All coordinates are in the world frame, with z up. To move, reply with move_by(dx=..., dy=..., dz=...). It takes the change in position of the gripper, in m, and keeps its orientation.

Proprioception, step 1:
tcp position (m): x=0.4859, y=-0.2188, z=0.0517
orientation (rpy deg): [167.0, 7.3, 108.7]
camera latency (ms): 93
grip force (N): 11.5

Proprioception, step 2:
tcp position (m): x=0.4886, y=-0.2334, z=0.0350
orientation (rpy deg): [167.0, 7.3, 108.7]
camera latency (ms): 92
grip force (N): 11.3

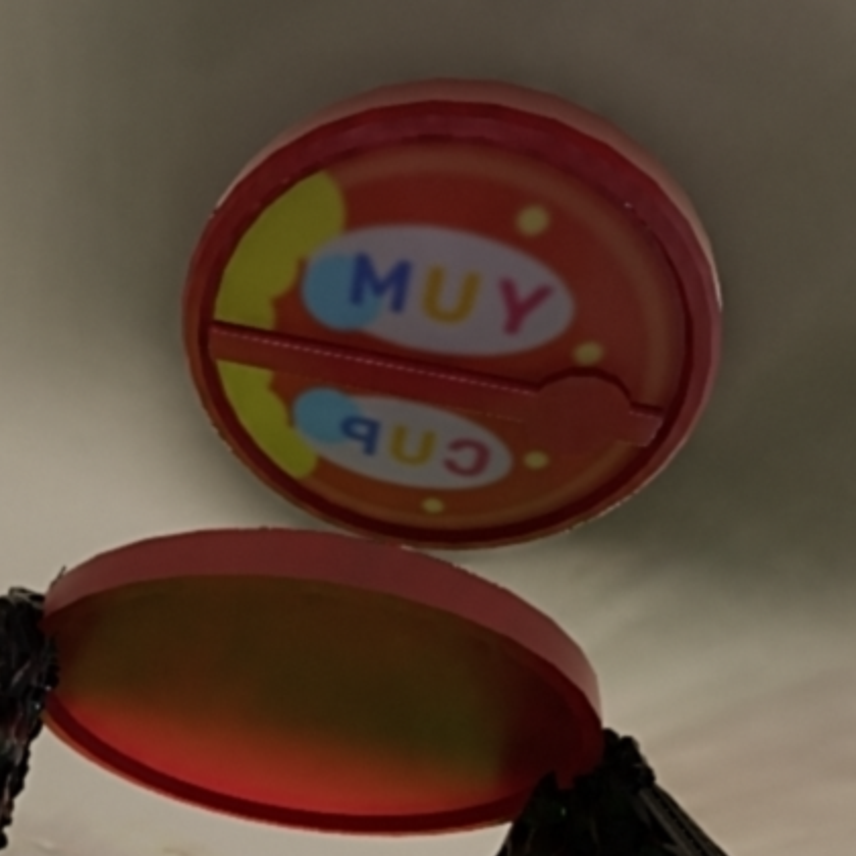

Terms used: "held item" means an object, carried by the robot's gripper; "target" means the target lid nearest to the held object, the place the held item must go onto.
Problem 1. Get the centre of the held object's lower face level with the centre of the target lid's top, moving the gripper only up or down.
move_by(dx=0.0000, dy=0.0000, dz=-0.0290)
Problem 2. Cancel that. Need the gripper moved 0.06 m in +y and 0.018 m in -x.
move_by(dx=-0.0180, dy=0.0600, dz=0.0000)
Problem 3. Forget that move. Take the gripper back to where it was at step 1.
move_by(dx=-0.0027, dy=0.0146, dz=0.0167)
